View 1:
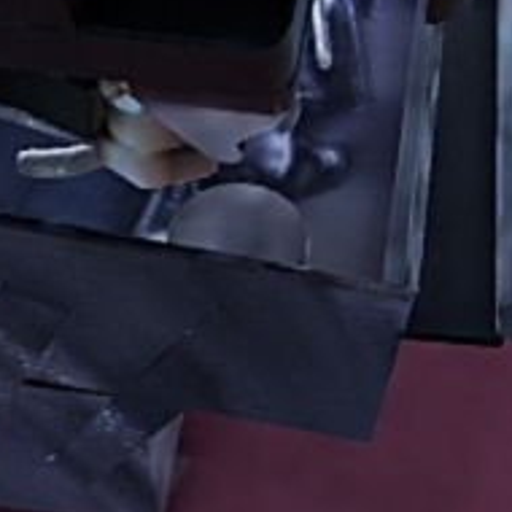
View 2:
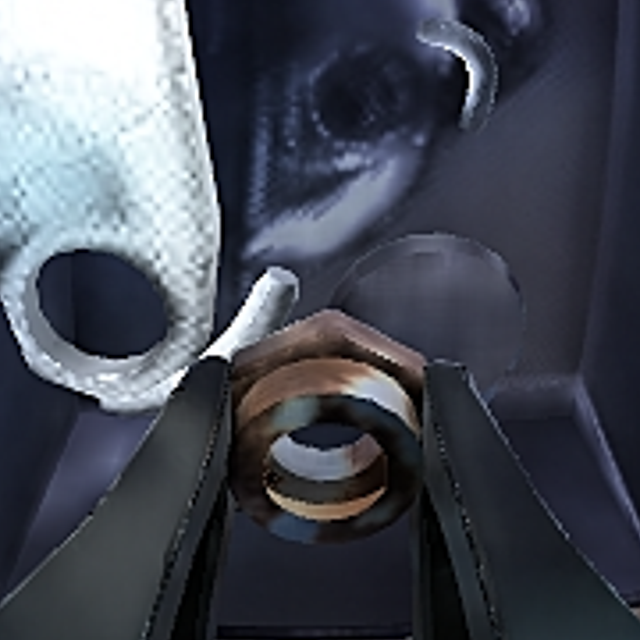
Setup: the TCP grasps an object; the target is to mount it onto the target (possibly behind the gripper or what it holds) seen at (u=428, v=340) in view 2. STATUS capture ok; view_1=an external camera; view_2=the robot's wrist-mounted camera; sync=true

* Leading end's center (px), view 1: (163,146)
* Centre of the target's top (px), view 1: (238,230)
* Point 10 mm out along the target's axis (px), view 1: (238,199)
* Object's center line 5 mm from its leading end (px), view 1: (161,126)
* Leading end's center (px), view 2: (326,402)
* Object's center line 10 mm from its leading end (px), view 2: (325,444)
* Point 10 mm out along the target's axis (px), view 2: (438,375)
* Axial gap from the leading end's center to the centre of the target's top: 19.5 mm
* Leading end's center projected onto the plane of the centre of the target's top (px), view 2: (322,328)
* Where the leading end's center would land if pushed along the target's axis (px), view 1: (169,211)
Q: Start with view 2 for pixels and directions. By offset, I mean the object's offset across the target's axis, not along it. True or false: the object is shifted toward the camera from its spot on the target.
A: True
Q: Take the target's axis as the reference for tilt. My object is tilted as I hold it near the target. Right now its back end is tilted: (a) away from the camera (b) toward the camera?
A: b
